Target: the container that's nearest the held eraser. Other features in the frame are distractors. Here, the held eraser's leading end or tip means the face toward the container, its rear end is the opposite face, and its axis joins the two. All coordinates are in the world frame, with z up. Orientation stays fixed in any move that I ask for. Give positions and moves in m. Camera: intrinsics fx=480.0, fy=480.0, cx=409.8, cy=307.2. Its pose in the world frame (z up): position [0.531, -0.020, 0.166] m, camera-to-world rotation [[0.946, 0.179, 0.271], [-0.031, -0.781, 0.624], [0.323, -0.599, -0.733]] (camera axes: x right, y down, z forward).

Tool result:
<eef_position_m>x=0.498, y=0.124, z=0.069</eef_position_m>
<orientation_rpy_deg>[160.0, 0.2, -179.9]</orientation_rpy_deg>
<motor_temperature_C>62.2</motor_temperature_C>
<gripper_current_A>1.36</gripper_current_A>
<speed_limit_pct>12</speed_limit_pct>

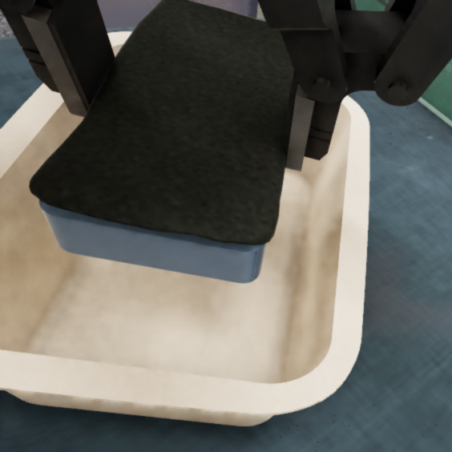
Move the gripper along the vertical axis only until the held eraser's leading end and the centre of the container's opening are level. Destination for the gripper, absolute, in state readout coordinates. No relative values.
x=0.498, y=0.124, z=0.062

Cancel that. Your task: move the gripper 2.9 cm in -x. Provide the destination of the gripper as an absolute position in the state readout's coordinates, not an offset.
x=0.469, y=0.124, z=0.069
